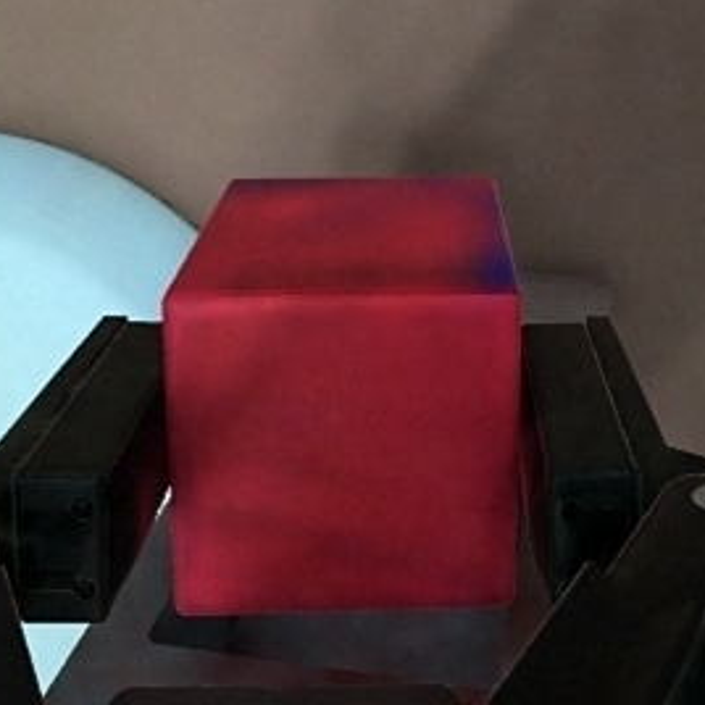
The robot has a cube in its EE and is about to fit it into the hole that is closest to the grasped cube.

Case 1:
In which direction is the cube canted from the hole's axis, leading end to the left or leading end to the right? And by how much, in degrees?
Left, 2 degrees
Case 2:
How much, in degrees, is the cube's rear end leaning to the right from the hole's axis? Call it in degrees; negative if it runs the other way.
2
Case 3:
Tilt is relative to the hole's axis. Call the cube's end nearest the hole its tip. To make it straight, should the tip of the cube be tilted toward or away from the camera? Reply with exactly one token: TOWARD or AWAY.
AWAY
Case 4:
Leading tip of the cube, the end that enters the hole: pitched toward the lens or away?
Toward the lens
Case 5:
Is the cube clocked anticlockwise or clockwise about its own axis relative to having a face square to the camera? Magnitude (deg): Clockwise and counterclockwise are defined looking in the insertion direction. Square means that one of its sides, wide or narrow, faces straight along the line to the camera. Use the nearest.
Clockwise, 4 degrees
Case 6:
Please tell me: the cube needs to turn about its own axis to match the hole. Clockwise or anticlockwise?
Clockwise
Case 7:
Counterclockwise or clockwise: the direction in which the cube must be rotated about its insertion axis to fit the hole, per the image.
clockwise
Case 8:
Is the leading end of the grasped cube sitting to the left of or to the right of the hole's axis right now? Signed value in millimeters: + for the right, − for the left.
-1.0
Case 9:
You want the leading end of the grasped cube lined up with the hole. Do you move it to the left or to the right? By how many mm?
Right, 1.0 mm
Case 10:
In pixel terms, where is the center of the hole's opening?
(363, 528)
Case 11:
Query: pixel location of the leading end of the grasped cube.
(356, 504)
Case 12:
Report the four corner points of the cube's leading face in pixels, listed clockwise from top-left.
(236, 423), (491, 418), (516, 612), (173, 622)
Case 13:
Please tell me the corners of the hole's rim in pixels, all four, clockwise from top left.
(270, 415), (533, 441), (496, 690), (143, 642)
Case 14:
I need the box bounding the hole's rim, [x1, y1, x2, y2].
[143, 415, 533, 690]
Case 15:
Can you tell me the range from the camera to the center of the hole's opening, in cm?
19.1 cm
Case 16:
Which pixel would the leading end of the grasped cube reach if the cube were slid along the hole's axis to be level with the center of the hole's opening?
(357, 529)
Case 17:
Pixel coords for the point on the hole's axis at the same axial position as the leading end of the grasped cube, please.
(362, 504)
